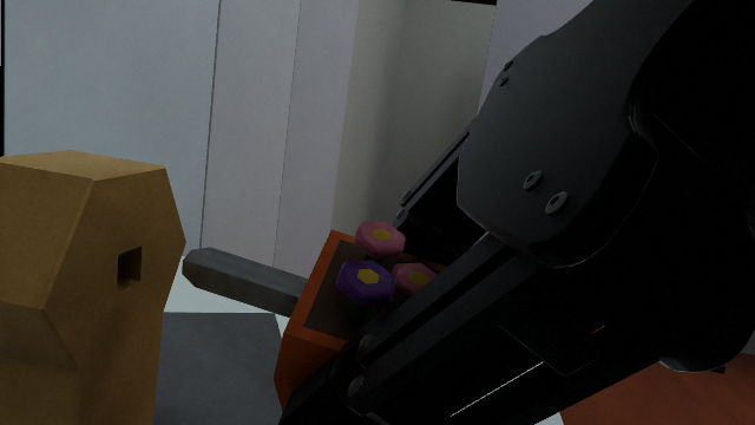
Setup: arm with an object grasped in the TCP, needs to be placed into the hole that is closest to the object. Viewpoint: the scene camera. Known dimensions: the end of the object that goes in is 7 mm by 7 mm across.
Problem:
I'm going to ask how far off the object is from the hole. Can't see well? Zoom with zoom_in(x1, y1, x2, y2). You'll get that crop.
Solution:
zoom_in(30, 120, 300, 390)
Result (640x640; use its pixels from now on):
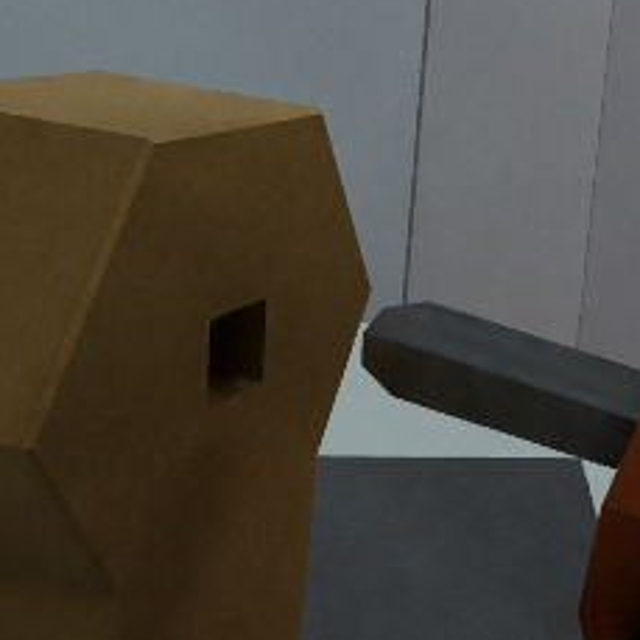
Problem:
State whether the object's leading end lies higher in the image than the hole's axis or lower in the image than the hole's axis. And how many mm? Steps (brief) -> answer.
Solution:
Leading end at (371,335), hole at (237,352)
Gap along the axis ≈ 10.2 mm
Pushed straight in, it lands at (272,316)
Its miss has a component of 41.7 px up in the image
Scale that way ≈ 10.86 px/mm
Offset = 41.7 / 10.86 = 3.8 mm
Final answer: higher, 3.8 mm
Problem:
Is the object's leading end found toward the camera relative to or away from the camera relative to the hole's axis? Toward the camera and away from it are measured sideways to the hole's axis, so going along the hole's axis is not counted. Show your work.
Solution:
Leading end at (371,335), hole at (237,352)
Gap along the axis ≈ 10.2 mm
Pushed straight in, it lands at (272,316)
Its miss has a component of 23.9 px away from the camera
Scale that way ≈ 5.83 px/mm
Offset = 23.9 / 5.83 = 4.1 mm
Final answer: away
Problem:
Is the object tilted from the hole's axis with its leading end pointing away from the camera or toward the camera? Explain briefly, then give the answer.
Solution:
If it were straight, the object would be seen about 64° from end-on
It's seen about 72° from end-on
Its rear end leans 72 - 64 = 8° away from the camera, so its leading end points toward the camera
Final answer: toward
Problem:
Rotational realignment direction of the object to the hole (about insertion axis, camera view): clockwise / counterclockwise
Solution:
clockwise
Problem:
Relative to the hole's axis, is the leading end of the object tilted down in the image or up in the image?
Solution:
up
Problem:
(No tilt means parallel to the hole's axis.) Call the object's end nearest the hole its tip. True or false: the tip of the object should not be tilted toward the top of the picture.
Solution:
True
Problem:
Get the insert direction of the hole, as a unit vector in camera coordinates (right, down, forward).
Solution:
[-0.98, -0.17, 0.12]
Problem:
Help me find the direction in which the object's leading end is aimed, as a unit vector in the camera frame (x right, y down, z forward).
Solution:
[-0.95, -0.31, 0.02]
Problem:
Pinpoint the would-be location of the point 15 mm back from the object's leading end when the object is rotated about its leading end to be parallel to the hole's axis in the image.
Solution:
(520,364)
